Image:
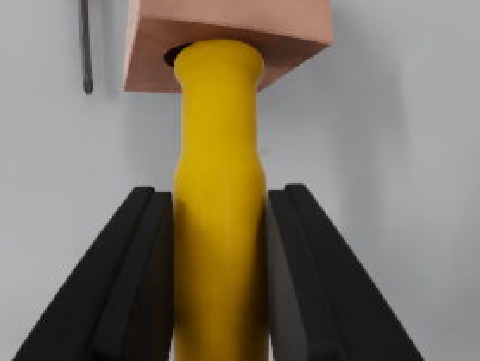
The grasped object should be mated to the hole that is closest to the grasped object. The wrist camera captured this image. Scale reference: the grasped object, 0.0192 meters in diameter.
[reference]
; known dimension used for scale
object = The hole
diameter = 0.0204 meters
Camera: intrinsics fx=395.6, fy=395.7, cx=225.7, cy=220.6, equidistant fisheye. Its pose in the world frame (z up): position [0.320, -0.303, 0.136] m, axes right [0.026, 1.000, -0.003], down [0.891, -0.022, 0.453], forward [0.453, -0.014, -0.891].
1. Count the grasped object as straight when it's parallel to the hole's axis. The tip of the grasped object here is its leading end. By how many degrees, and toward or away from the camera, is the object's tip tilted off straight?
10.1 degrees, away from the camera.

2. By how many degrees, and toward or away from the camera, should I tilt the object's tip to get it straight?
10.1 degrees, toward the camera.

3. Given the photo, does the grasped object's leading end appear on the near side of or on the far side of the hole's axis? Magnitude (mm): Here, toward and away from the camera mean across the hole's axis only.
near side, 3 mm

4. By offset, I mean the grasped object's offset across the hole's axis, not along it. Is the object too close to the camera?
Yes.

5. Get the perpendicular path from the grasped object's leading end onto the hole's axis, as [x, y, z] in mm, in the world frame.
[1.3, -2.4, -3.0]

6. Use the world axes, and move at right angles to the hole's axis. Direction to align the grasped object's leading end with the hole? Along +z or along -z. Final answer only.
-z

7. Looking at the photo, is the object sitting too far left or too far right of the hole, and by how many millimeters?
Too far right, 2 mm

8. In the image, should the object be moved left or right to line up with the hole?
Left

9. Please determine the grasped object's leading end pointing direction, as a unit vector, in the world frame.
[-0.82, 0.01, -0.57]

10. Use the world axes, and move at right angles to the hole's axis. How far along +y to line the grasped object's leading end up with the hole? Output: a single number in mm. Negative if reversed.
-2

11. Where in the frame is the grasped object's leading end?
[219, 60]

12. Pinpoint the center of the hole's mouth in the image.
[208, 59]

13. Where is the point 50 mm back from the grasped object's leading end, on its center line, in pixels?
[220, 300]

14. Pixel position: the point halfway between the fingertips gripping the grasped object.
[220, 243]

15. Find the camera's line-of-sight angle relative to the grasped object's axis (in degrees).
59.1 degrees

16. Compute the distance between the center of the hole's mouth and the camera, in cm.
9.1 cm

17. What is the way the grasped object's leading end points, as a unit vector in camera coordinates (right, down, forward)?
[-0.01, -0.99, 0.13]

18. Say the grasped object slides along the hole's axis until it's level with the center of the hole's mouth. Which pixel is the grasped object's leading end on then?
[219, 54]
